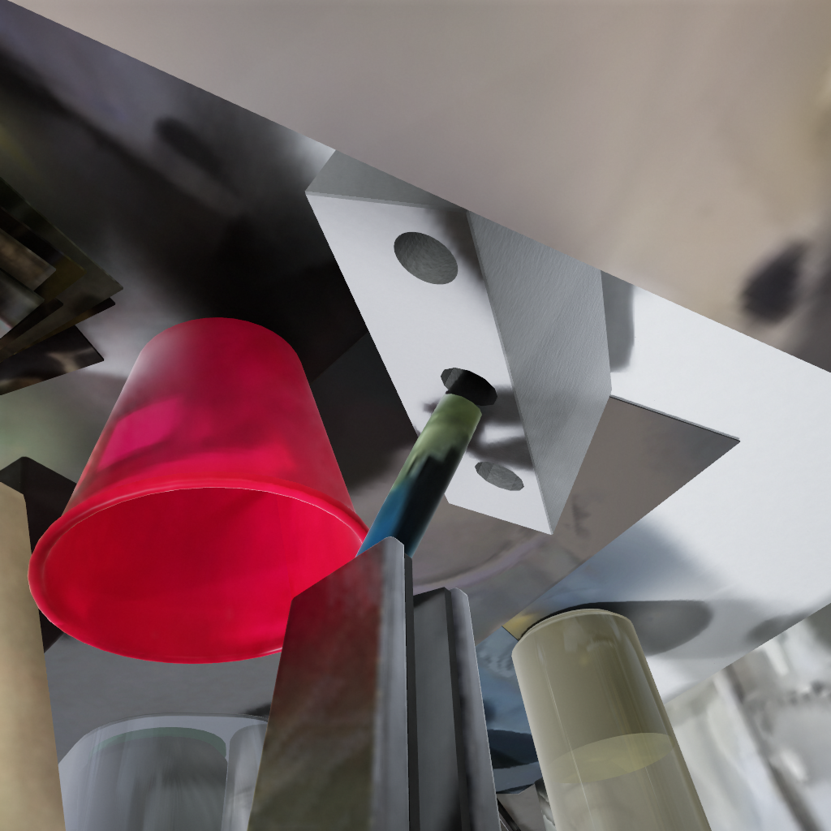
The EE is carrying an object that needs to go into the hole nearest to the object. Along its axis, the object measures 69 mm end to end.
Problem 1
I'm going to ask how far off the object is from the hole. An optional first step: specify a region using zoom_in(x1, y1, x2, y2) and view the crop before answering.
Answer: zoom_in(310, 310, 590, 590)
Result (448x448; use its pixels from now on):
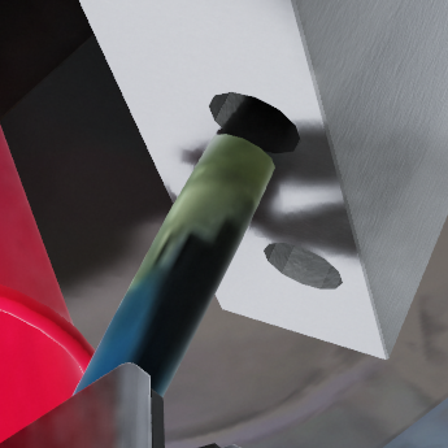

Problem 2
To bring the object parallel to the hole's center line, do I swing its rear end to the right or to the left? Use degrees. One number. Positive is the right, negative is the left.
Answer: 0

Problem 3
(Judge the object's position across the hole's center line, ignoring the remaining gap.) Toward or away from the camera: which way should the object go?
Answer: Toward the camera

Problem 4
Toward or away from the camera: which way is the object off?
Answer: Away from the camera

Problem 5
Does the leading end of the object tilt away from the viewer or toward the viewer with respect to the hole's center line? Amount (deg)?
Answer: toward, 3°

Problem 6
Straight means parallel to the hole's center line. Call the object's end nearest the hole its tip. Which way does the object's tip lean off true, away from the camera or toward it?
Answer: Toward

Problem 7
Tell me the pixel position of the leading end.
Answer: (242, 154)

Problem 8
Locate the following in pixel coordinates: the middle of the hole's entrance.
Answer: (254, 123)

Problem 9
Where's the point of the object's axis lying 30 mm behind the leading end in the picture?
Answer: (143, 344)

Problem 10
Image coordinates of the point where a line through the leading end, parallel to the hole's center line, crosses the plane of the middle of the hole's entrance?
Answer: (247, 145)

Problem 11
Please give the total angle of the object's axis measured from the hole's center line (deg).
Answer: 3°

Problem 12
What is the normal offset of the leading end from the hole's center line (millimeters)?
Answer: 6 mm
